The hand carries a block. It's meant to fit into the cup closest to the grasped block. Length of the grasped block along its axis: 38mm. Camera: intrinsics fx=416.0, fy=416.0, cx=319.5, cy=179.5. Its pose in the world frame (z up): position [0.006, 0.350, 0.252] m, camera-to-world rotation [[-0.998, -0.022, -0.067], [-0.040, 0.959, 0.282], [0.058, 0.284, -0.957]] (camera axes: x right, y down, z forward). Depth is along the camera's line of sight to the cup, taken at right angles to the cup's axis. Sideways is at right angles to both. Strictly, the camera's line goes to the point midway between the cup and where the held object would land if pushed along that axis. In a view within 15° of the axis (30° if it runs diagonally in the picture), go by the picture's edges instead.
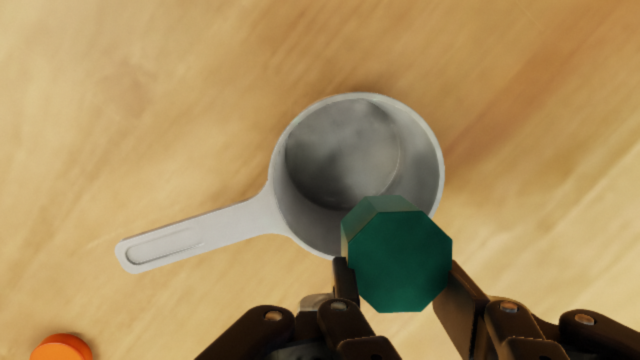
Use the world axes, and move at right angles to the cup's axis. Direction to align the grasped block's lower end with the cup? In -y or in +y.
-y

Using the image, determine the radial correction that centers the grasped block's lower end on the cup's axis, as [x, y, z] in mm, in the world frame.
[9.4, -18.1, 0.0]
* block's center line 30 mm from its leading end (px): (396, 256)
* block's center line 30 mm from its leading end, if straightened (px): (398, 269)

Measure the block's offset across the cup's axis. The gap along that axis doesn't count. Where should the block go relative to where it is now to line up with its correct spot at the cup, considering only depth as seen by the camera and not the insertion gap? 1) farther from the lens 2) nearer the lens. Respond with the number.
2

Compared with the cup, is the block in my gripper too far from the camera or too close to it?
It's too far from the camera.
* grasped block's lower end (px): (382, 236)
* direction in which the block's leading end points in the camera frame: [-0.02, -0.11, 0.99]

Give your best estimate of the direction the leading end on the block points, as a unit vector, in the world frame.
[-0.05, 0.17, -0.98]
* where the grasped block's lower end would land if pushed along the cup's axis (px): (373, 218)
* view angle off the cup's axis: 19 degrees
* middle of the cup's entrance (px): (357, 182)

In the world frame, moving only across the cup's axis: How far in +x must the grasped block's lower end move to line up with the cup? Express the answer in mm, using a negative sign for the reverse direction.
+9

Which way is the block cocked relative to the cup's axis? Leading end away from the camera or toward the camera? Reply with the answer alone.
away
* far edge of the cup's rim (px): (390, 250)
